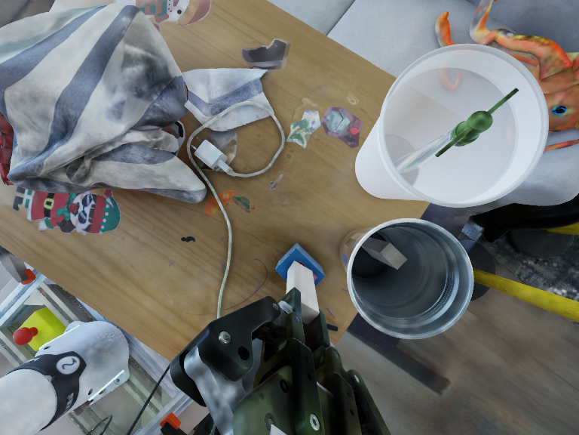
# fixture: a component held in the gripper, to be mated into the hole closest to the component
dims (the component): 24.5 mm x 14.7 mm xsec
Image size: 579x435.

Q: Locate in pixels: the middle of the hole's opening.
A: (303, 274)
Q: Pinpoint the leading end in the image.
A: (299, 270)
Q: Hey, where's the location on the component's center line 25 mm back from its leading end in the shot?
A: (300, 281)
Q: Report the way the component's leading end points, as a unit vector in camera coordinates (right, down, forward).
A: [0.02, -0.22, 0.98]
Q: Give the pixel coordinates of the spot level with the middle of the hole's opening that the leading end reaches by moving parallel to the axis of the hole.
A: (299, 269)
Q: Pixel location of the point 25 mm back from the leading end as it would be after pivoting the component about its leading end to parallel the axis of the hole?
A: (299, 276)
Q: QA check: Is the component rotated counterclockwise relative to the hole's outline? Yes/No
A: Yes
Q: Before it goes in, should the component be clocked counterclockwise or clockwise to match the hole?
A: clockwise
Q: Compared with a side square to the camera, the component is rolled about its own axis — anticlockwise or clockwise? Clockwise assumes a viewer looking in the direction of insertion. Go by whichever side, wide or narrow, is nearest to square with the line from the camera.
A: Clockwise
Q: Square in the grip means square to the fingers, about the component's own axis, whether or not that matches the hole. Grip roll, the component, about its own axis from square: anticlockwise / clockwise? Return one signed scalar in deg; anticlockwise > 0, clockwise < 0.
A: 13
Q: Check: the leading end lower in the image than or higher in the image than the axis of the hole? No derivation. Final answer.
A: Higher
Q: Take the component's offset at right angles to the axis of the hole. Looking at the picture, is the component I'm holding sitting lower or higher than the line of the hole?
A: higher
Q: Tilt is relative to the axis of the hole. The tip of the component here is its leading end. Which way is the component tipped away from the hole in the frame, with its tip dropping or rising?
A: rising
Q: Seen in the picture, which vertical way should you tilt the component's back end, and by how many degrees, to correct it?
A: Up, 12°
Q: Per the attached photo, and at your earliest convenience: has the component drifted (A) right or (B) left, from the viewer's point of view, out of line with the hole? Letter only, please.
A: B
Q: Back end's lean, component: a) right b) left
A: a
